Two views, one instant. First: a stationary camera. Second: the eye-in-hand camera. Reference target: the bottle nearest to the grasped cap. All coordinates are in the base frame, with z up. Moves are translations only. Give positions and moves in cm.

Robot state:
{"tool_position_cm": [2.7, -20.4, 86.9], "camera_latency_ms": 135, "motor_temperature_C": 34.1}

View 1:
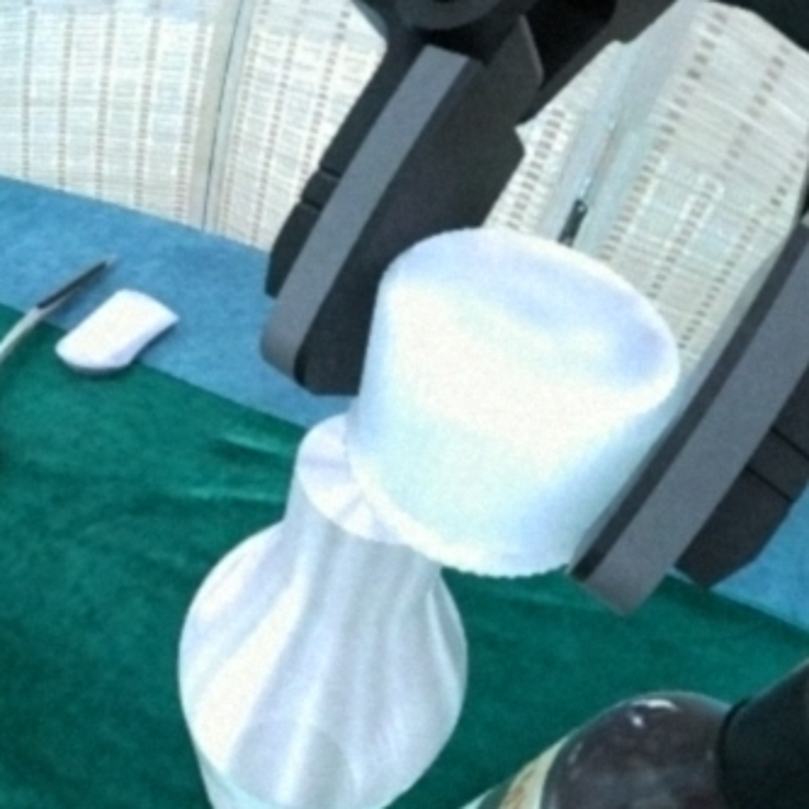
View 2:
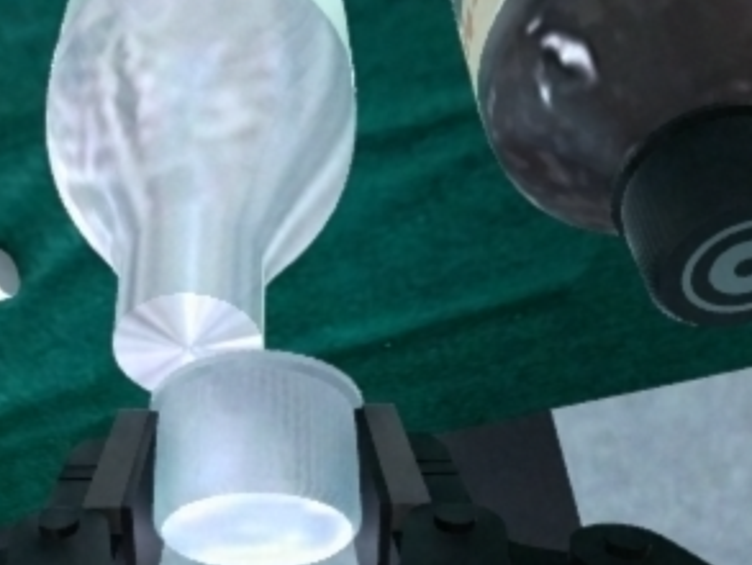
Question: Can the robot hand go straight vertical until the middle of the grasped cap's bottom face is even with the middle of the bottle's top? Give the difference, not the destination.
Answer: [0.0, 0.0, -1.3]

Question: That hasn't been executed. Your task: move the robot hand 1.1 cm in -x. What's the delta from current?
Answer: [-1.1, 0.0, 0.0]
